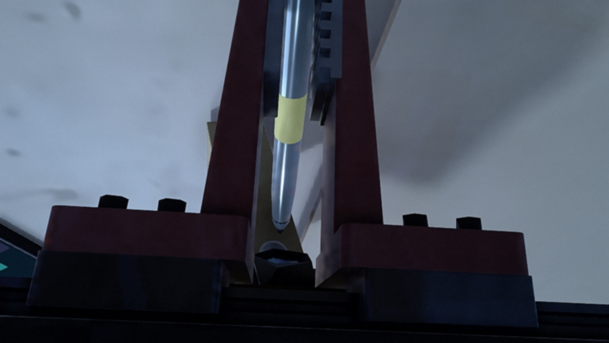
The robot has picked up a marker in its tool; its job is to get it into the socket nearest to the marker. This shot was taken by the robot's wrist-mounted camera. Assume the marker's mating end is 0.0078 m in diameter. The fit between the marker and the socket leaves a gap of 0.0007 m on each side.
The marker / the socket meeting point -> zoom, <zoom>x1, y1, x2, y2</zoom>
<zoom>220, 190, 320, 290</zoom>
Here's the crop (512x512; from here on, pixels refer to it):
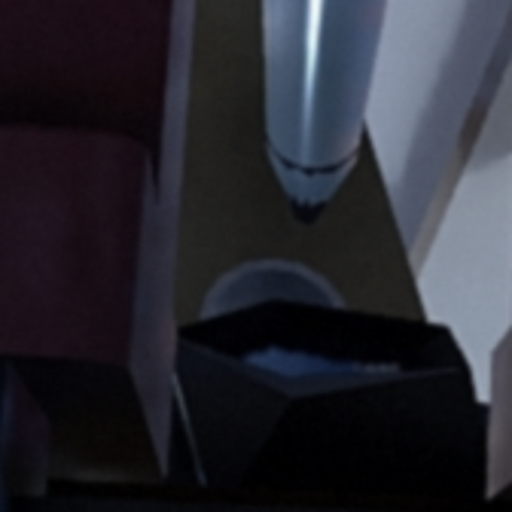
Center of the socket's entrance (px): [275, 320]
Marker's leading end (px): [307, 212]
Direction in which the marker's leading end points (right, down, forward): [-0.09, 0.68, 0.72]
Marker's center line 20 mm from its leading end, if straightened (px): [337, 44]
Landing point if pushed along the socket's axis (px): [303, 235]
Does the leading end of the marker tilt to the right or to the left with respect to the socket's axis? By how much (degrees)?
Right, 3°
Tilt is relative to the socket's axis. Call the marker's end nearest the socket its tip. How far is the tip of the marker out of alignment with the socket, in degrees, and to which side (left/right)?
3 degrees, right
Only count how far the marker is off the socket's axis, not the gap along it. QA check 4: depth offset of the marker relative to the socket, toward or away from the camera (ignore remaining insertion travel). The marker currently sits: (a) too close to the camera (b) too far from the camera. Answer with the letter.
b
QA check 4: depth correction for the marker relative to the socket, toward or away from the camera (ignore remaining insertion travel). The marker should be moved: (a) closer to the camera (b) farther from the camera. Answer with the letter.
a
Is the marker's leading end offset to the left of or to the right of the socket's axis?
Right
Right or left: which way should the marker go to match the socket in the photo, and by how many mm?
Left, 1.0 mm
